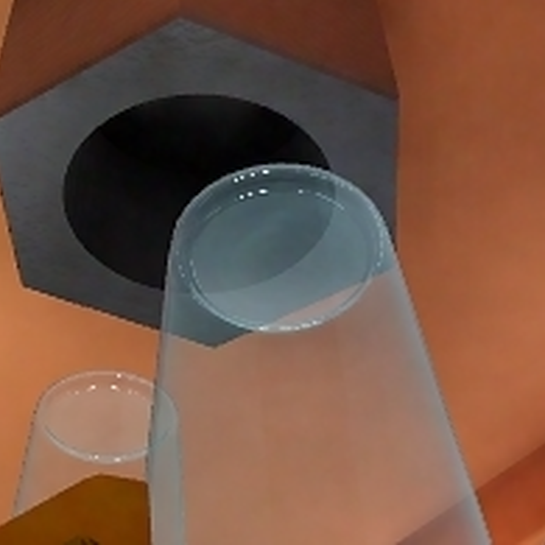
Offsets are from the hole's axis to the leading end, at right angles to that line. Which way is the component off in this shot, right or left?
It's off to the right.

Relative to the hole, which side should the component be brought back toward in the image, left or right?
Left

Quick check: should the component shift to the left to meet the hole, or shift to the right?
It should shift to the left.

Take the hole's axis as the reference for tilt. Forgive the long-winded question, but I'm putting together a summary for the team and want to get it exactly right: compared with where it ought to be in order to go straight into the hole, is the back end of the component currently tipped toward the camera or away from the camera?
Toward

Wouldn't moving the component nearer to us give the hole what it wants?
Yes

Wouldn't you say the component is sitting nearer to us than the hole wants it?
No
